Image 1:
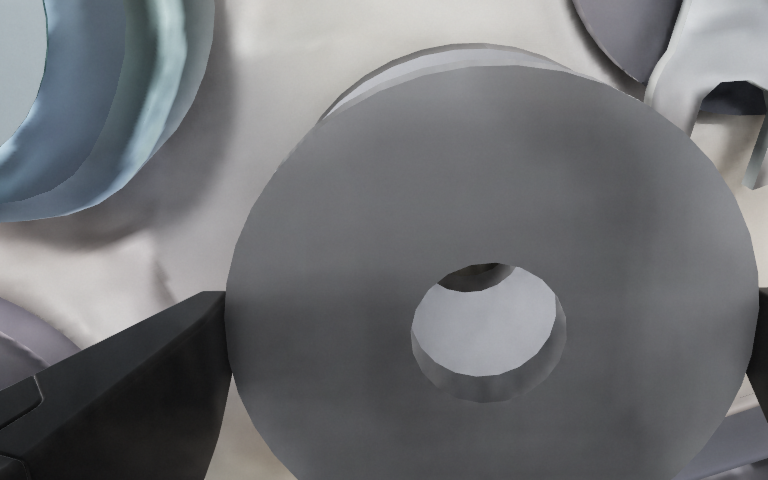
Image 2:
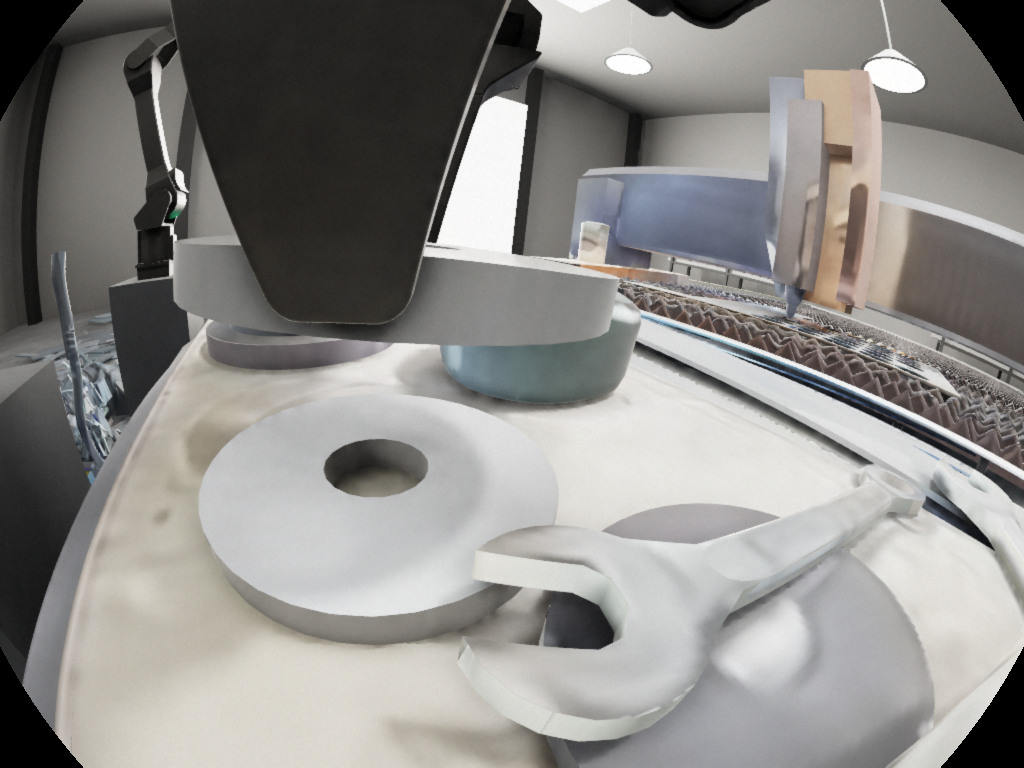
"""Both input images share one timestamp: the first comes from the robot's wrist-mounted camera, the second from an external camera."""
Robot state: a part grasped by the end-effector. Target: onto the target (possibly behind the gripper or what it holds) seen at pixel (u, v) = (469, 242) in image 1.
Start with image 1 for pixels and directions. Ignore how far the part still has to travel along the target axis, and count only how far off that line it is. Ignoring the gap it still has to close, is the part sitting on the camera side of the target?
Yes
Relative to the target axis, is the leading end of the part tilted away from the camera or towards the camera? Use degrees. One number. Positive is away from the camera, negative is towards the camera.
3.0
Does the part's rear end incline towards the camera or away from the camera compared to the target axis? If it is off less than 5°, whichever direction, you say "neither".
neither
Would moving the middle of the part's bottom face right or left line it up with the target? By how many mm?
0.5 mm right
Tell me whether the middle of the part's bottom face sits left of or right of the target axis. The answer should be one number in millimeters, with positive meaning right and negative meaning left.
-0.5
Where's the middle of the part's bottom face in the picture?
(482, 312)
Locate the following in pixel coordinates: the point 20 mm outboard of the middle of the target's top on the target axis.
(480, 287)
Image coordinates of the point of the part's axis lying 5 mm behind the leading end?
(486, 327)
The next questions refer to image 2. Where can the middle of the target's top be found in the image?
(376, 464)
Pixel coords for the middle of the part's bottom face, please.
(394, 285)
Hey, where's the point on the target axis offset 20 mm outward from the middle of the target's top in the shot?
(372, 371)
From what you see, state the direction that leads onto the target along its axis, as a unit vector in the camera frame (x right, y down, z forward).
[-0.11, 0.93, 0.35]
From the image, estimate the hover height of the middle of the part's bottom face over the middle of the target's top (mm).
35.6
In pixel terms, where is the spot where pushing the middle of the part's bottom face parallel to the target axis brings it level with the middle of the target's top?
(393, 462)
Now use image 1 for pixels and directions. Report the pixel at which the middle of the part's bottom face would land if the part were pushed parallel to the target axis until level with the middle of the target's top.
(462, 225)
